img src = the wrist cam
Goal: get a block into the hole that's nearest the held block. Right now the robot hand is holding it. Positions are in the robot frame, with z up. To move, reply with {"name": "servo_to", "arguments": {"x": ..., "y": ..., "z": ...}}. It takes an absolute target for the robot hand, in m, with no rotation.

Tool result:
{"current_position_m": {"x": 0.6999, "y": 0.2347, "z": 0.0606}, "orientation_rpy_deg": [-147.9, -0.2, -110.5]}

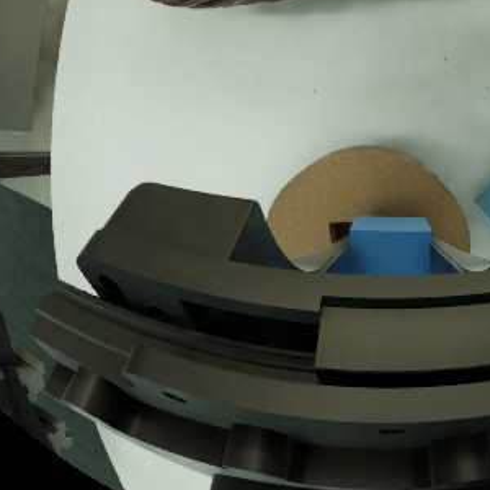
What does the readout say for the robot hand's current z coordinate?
0.0606 m
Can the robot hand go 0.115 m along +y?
{"name": "servo_to", "arguments": {"x": 0.6999, "y": 0.3497, "z": 0.0606}}
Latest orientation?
[-147.9, -0.2, -110.5]
